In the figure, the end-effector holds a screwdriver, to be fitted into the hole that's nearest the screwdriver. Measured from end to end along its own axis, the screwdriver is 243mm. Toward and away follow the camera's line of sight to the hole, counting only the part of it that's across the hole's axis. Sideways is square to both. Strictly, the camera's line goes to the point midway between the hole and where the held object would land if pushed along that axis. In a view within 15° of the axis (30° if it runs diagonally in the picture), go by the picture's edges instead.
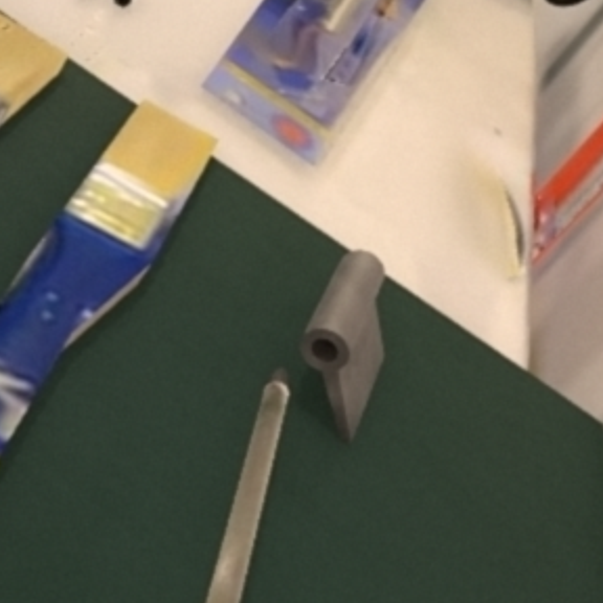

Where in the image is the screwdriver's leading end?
(281, 370)
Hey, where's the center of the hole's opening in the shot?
(324, 350)
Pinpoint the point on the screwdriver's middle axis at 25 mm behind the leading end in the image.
(268, 427)
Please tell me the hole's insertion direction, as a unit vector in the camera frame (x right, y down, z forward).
[0.24, -0.38, 0.89]
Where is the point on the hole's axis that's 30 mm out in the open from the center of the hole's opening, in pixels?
(292, 418)
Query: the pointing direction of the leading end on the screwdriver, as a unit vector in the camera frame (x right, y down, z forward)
[0.06, -0.33, 0.94]
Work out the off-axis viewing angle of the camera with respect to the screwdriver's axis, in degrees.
32.6
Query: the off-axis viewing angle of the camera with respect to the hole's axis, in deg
37.9
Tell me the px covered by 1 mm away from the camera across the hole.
2.9
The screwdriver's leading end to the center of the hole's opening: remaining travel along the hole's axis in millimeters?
18 mm
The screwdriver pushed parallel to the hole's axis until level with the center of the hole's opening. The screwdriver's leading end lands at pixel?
(301, 333)
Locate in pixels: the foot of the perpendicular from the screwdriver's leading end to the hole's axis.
(306, 388)
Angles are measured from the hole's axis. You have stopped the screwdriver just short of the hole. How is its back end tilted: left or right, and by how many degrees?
Right, 7.8°
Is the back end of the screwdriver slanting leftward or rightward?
It slants rightward.
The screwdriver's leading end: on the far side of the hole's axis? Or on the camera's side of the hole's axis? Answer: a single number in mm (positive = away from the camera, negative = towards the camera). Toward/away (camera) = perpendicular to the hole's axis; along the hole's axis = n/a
-2
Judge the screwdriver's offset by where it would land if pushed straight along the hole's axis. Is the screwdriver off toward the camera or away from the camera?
toward the camera
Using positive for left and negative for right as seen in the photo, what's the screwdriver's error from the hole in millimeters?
+8 mm
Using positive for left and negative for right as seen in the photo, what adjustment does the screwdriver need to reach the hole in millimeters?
-8 mm
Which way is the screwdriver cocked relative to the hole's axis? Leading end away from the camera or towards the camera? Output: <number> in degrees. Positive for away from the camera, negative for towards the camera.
7.8
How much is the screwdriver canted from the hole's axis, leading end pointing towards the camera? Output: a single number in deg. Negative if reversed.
-7.8
